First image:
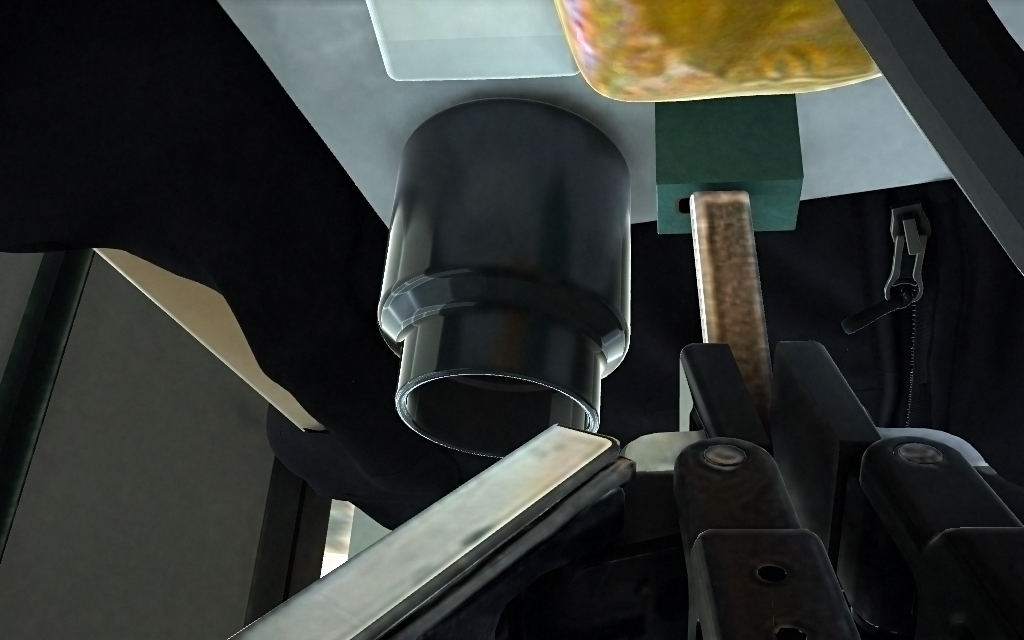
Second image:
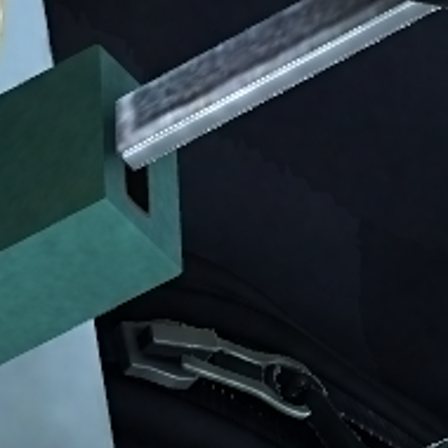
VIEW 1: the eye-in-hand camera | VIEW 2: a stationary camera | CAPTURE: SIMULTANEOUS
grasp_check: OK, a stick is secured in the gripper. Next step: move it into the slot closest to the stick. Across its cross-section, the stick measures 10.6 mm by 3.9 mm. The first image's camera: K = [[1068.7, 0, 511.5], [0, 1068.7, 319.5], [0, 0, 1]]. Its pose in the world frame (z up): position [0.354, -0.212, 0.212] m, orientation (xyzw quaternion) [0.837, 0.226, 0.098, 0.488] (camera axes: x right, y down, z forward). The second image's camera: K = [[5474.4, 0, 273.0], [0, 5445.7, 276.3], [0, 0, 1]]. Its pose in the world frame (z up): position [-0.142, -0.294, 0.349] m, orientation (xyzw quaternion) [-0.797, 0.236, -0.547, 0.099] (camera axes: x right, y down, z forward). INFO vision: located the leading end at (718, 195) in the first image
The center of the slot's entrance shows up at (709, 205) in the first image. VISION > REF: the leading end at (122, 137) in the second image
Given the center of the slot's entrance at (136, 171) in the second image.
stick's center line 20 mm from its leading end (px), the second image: (262, 62)
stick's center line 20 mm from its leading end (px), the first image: (729, 288)
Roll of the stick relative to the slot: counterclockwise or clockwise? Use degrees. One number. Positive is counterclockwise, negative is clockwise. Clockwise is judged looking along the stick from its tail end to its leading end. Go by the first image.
-4
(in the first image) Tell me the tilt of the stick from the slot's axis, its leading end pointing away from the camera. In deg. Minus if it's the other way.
-2
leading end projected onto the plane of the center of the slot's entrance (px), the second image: (113, 141)
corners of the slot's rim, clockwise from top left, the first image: (678, 198), (741, 196), (740, 211), (678, 213)
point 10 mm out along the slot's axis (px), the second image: (205, 135)
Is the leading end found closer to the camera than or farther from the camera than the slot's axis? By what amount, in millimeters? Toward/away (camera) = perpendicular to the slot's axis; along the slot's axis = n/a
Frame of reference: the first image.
5 mm closer
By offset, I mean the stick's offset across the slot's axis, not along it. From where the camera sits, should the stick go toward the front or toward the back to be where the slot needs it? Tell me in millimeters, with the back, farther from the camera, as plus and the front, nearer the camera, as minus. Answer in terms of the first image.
+5 mm
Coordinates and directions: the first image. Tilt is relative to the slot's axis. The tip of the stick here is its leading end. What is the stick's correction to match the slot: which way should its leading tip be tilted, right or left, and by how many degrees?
Right, 3 degrees
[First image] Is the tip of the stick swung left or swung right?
It's swung left.
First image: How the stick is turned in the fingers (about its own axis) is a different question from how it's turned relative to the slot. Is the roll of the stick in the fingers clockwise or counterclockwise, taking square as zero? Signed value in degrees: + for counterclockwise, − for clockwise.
1
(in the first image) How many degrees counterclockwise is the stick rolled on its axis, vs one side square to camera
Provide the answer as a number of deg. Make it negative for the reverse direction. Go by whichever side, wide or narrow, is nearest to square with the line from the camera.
-10
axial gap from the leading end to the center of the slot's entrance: 1 mm
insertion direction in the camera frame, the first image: [0.06, -0.86, 0.50]
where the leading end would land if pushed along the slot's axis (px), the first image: (718, 189)
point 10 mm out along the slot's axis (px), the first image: (711, 249)
